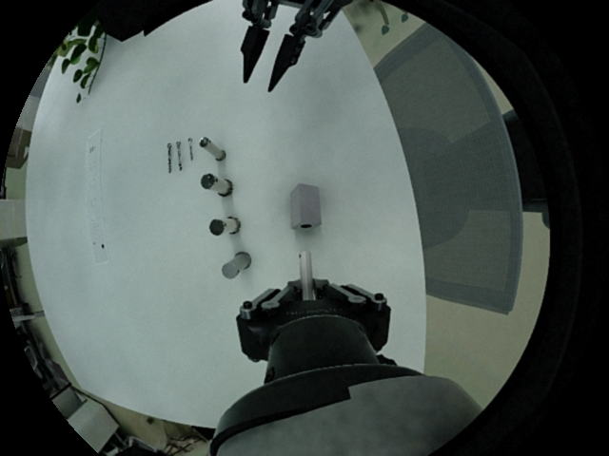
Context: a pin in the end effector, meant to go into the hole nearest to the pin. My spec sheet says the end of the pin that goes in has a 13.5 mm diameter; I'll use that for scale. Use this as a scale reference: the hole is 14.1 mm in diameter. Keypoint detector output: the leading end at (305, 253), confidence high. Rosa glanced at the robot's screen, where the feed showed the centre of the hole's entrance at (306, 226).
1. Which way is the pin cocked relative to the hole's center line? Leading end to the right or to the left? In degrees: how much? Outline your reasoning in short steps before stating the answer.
Leading end at (305, 253)
50 mm back along its center line: (307, 296)
If it were straight, that would be at (307, 297)
The difference has a component of 0.6 px to the right
At about 0.92 px/mm, that's 0.6 / 0.92 = 0.7 mm
Its back end leans asin(0.7 / 50) = 1° that way, so its leading end points to the left
So: 1° left
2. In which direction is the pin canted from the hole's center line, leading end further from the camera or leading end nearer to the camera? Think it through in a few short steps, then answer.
If it were straight, the pin would be seen about 80° from end-on
It's seen about 69° from end-on
Its back end leans 80 - 69 = 11° nearer to the camera, so its leading end points further from the camera
So: further
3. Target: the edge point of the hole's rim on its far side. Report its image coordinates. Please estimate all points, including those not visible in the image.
(306, 227)
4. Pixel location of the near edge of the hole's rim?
(306, 224)
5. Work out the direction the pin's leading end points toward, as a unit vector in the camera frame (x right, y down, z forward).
[-0.05, -0.88, 0.47]
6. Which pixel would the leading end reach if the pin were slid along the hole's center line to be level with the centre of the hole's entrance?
(303, 224)
